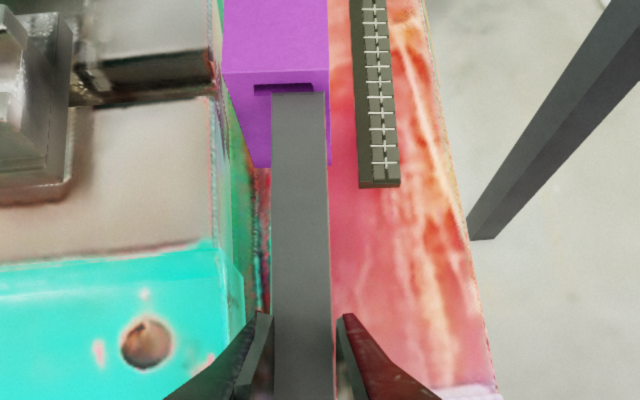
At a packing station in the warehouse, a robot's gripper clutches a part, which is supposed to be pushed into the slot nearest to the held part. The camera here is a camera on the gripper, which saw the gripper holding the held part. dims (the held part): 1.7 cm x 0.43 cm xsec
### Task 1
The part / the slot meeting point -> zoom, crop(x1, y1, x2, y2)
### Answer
crop(180, 10, 410, 240)
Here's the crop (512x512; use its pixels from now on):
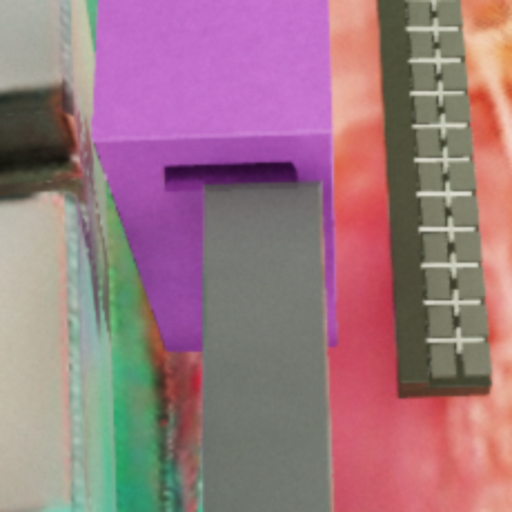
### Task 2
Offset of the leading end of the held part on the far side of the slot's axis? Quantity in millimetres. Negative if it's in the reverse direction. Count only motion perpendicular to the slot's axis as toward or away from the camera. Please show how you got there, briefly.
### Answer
Leading end at (262, 185), slot at (229, 176)
Gap along the axis ≈ 0.6 mm
Pushed straight in, it lands at (262, 182)
Its miss has a component of 5.4 px further from the camera
Scale that way ≈ 3.74 px/mm
Offset = 5.4 / 3.74 = 1.4 mm
Answer: 1.4
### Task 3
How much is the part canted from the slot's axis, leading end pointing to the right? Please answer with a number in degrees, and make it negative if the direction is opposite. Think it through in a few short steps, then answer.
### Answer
Leading end at (262, 185)
30 mm back along its center line: (265, 378)
If it were straight, that would be at (264, 379)
The difference has a component of 1.5 px to the right
At about 7.42 px/mm, that's 1.5 / 7.42 = 0.2 mm
Its tail end leans asin(0.2 / 30) = 0° that way
Answer: 0
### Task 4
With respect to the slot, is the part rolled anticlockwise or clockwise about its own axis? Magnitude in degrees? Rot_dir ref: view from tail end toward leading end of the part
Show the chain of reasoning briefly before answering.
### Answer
Across its leading end, its midline runs from (203, 187) to (321, 184)
Matched to the slot, that would run from (203, 188) to (321, 183)
So it's rolled about 1° clockwise
Answer: clockwise, 1°
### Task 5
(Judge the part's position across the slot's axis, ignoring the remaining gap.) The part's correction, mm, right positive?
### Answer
-4.8 mm
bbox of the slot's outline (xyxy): [159, 161, 297, 191]
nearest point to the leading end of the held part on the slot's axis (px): (229, 180)
